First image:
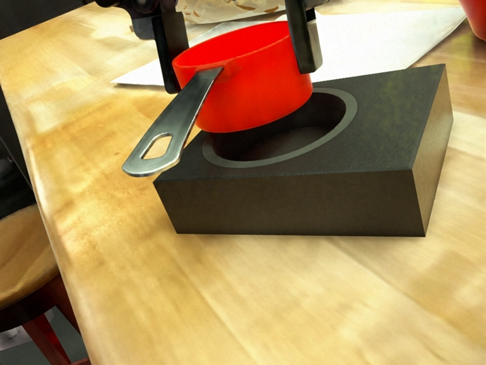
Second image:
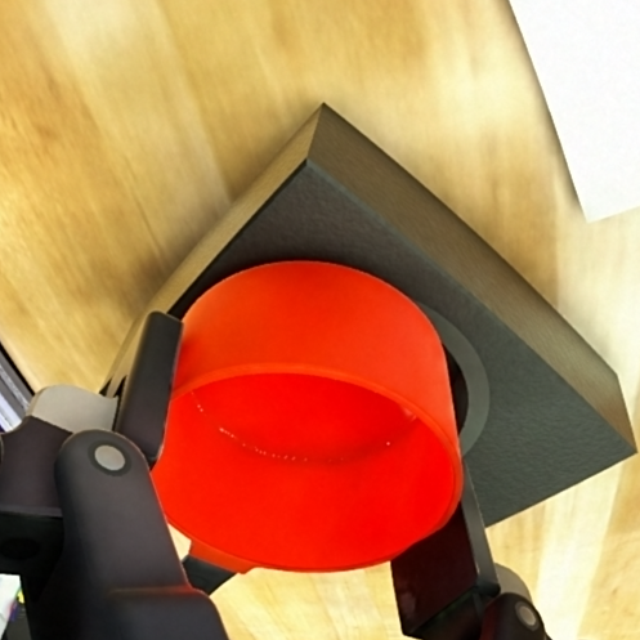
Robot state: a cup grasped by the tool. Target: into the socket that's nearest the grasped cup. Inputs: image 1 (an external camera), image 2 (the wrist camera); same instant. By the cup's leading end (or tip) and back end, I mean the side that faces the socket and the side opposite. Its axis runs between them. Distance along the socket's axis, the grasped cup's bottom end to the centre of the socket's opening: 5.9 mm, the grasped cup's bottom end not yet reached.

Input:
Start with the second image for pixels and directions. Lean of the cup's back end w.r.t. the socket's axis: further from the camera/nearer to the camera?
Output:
nearer
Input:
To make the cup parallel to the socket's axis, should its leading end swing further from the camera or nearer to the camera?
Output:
nearer
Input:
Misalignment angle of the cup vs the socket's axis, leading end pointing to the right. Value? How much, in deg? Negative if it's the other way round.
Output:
-3
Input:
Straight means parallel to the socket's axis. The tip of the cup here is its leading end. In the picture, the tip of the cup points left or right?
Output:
left
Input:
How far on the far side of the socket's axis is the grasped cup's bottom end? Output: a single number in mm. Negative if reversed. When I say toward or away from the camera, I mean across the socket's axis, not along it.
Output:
-16
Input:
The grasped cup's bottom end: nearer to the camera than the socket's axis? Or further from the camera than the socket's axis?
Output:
nearer
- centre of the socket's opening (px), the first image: (277, 124)
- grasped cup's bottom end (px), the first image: (253, 107)
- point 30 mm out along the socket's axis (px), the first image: (258, 64)
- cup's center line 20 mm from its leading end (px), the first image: (242, 68)
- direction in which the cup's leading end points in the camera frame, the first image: [0.28, 0.86, 0.43]
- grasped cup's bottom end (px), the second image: (308, 371)
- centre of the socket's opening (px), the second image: (334, 405)
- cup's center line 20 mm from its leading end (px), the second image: (300, 439)
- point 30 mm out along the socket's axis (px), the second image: (319, 506)
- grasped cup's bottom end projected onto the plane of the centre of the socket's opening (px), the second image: (312, 353)
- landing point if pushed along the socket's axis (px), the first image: (257, 118)
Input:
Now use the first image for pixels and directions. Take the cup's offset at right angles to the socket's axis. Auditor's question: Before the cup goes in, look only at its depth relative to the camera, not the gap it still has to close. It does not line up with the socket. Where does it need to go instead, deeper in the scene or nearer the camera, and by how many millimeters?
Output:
Nearer the camera, 15 mm
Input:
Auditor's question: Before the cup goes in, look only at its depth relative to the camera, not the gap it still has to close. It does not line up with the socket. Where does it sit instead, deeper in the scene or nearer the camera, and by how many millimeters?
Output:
Deeper in the scene, 15 mm
